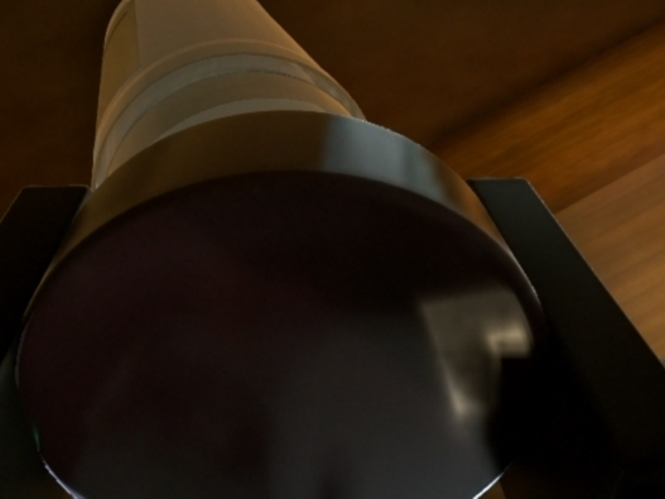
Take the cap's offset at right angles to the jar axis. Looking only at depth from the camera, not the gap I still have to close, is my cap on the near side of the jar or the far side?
It's on the near side.

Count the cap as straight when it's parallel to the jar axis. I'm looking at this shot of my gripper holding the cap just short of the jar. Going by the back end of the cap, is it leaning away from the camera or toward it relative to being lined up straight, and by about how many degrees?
Toward the camera, 4°

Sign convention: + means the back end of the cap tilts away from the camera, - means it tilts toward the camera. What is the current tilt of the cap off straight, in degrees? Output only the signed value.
-4

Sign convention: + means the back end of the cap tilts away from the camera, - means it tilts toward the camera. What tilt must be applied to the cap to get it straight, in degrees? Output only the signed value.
+4

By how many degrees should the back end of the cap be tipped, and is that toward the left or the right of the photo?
12°, toward the right.

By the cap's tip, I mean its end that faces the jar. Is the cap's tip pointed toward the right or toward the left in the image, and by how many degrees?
Toward the right, 12°

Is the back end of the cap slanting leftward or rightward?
It slants leftward.
